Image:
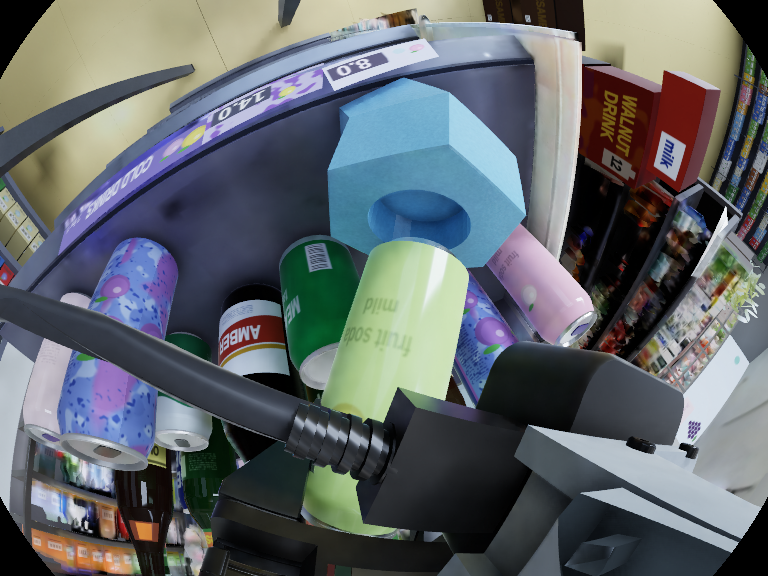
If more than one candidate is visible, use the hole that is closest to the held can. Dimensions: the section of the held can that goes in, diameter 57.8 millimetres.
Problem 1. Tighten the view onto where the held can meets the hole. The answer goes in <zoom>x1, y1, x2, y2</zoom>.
<zoom>130, 106, 600, 576</zoom>
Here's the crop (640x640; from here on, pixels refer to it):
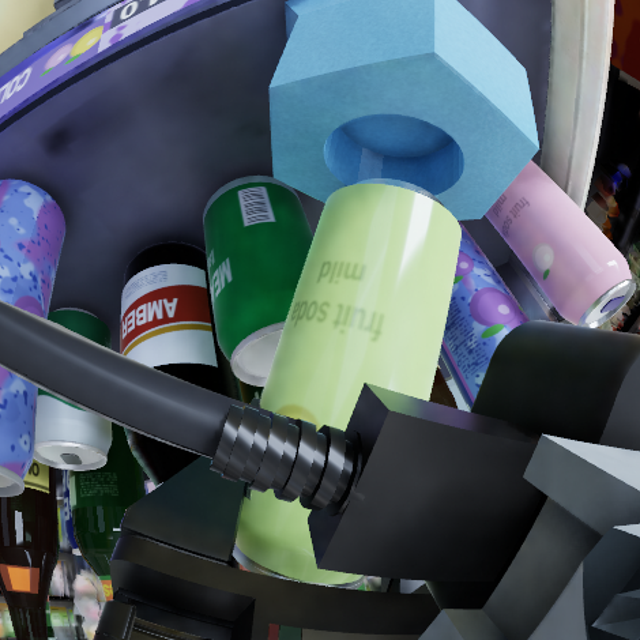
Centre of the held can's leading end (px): [396, 208]
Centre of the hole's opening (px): [393, 162]
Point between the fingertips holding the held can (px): [331, 436]
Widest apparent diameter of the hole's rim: 141 px
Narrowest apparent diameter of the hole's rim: 85 px
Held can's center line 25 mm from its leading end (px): [382, 261]
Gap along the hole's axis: 16.0 mm
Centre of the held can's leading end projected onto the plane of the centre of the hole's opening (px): [399, 178]

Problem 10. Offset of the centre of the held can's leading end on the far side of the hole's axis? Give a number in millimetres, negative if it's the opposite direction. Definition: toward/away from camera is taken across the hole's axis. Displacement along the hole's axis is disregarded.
10.7

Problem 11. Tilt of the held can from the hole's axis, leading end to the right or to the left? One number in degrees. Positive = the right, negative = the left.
7
